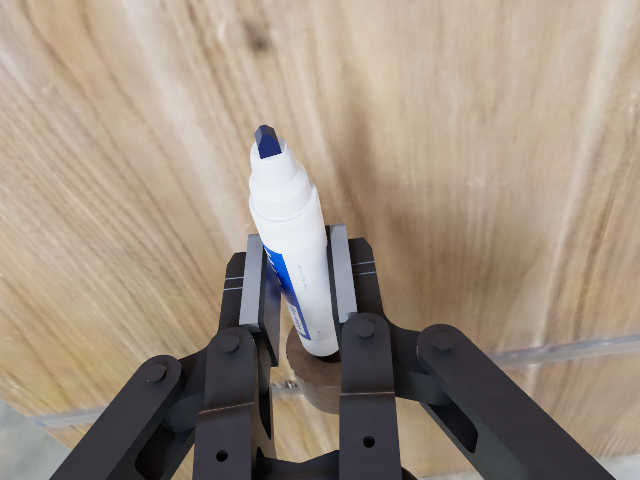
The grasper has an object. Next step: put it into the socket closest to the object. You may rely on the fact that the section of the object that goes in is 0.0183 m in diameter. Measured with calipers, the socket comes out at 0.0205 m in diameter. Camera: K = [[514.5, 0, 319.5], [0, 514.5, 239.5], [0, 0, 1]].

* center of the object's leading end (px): (322, 335)
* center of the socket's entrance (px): (333, 341)
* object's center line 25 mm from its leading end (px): (315, 309)
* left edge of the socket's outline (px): (310, 349)
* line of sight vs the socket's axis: 34°
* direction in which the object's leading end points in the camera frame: [0.12, 0.54, 0.83]
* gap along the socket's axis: 0.0059 m
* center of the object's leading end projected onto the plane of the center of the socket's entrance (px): (325, 343)

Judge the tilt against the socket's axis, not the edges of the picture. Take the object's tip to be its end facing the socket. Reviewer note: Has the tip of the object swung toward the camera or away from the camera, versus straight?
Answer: The tip has swung 11° away from the camera.

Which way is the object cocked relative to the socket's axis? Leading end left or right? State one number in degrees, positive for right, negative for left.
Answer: -1
